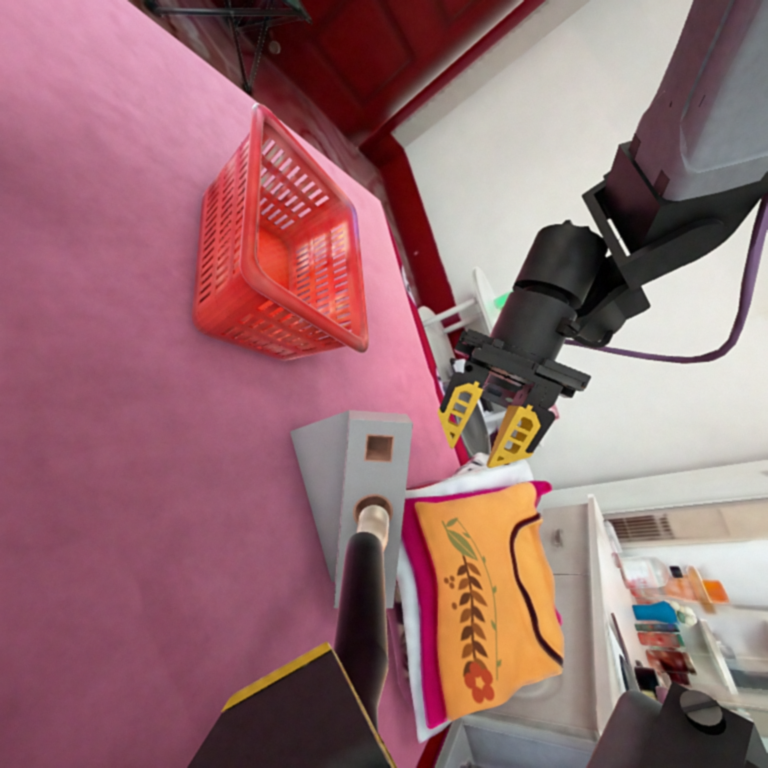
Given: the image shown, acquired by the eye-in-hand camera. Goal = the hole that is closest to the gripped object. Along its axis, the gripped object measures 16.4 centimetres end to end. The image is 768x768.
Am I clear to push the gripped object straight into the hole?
Not yet. Tilt the gripped object's tail end 4 degrees to the right and 3 degrees away from the viewer, pivoting on its leading end. Then slide it straight in.
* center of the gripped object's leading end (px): (373, 518)
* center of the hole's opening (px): (373, 512)
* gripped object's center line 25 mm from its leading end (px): (373, 535)
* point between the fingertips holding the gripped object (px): (340, 691)
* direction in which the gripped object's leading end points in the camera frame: [-0.02, -0.10, 1.00]
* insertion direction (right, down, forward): [-0.10, -0.14, 0.99]
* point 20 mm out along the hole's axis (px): (374, 526)
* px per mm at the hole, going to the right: 1.2
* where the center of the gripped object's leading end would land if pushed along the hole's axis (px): (373, 512)
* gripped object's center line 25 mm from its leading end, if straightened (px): (376, 536)
